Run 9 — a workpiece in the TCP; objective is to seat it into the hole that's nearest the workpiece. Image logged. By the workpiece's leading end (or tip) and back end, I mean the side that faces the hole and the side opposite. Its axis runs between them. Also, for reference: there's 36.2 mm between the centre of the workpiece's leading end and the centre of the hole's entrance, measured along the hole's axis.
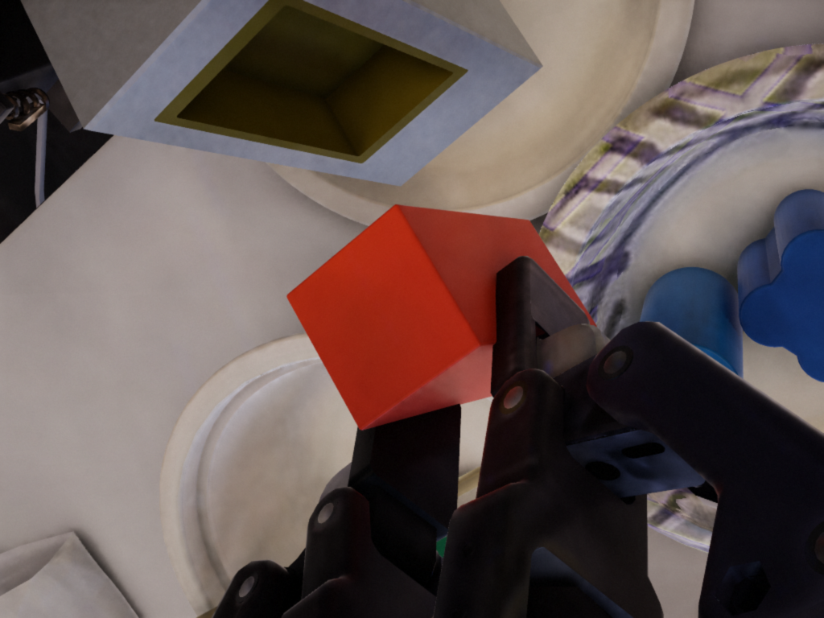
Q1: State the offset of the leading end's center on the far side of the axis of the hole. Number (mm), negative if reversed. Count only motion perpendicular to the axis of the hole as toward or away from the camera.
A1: 10.3
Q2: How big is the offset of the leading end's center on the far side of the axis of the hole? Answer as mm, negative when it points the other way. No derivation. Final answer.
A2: 10.3
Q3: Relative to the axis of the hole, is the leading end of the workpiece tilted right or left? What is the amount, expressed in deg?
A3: Left, 1°
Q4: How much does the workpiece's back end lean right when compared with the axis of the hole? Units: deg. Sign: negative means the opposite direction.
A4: 1
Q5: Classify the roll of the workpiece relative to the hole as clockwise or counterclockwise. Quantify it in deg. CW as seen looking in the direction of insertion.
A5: 0°
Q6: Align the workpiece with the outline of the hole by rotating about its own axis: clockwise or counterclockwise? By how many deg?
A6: 0°
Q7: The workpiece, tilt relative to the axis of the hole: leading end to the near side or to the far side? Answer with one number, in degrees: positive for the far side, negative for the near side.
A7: -1
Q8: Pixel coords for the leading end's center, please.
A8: (418, 253)
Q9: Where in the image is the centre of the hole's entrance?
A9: (328, 92)
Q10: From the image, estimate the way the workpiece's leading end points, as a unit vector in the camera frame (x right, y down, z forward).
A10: [-0.49, -0.84, 0.25]
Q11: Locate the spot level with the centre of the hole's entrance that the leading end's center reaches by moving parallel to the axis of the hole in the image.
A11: (337, 114)
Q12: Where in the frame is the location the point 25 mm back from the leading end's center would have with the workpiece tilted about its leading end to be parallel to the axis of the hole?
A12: (478, 357)
